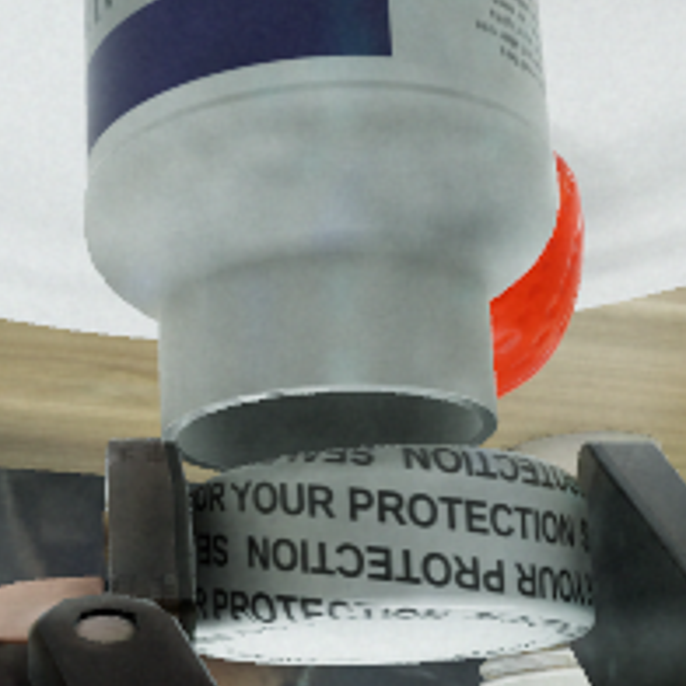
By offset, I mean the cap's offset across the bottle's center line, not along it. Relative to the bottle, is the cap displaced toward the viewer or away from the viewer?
Away from the viewer
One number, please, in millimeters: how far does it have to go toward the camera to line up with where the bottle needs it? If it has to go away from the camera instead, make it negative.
+7 mm
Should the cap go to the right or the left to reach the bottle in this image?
The left
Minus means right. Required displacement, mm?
4 mm
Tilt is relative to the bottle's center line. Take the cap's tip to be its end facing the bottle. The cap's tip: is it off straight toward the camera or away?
Toward, by 2°.
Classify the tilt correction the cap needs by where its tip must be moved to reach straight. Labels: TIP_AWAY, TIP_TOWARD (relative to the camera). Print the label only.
TIP_AWAY
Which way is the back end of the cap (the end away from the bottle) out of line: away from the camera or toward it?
Away from the camera
